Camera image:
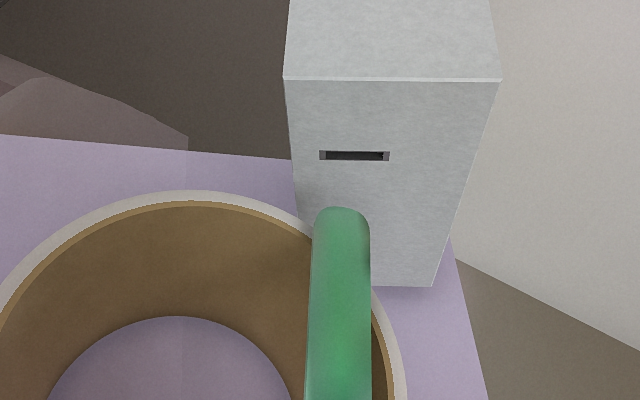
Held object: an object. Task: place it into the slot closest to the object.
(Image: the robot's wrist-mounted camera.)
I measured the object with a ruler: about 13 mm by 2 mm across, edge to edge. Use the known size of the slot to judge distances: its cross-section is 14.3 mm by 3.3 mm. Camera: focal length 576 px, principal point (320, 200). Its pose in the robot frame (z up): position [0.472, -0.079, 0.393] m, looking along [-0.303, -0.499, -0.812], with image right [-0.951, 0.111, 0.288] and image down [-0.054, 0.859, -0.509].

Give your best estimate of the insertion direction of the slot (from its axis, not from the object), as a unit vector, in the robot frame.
[-0.15, -0.99, 0.00]
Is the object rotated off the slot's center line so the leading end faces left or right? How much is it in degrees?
0 degrees
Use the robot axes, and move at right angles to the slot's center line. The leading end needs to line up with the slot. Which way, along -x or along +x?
-x
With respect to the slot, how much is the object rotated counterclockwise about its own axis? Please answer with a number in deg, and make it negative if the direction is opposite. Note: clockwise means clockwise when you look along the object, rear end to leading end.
-14
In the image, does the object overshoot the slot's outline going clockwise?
Yes.
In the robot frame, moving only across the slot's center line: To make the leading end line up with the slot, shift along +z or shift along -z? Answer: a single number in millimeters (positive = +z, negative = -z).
0.5
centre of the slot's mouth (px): (354, 155)
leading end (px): (341, 209)
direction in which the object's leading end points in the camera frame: [0.04, -0.84, 0.54]
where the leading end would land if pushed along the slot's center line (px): (342, 154)
